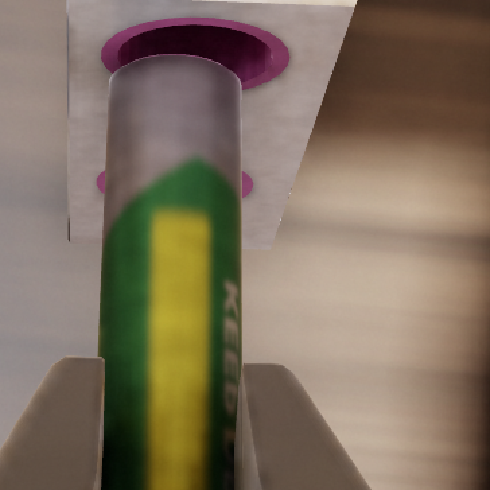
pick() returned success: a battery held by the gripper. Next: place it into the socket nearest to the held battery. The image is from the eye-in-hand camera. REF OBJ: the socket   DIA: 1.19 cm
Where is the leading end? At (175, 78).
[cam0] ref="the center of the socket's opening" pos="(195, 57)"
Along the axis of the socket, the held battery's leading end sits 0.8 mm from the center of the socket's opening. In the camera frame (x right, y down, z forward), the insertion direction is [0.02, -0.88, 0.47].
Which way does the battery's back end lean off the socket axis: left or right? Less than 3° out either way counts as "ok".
ok
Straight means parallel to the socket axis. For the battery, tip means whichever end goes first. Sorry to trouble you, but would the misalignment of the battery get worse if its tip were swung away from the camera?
Yes
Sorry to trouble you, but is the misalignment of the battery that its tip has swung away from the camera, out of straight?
Yes
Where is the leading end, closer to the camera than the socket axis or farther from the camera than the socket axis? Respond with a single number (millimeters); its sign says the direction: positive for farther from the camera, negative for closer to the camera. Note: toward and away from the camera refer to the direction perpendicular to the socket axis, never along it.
2.3
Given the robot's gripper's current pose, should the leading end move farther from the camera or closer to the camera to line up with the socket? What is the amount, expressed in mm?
Closer, 2.3 mm
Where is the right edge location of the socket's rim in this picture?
(273, 59)
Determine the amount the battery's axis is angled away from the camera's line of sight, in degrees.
64.2°
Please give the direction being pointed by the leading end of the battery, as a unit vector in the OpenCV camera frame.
[0.02, -0.87, 0.50]
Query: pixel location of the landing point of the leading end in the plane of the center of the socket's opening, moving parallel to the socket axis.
(175, 69)
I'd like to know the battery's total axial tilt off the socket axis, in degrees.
2.3°
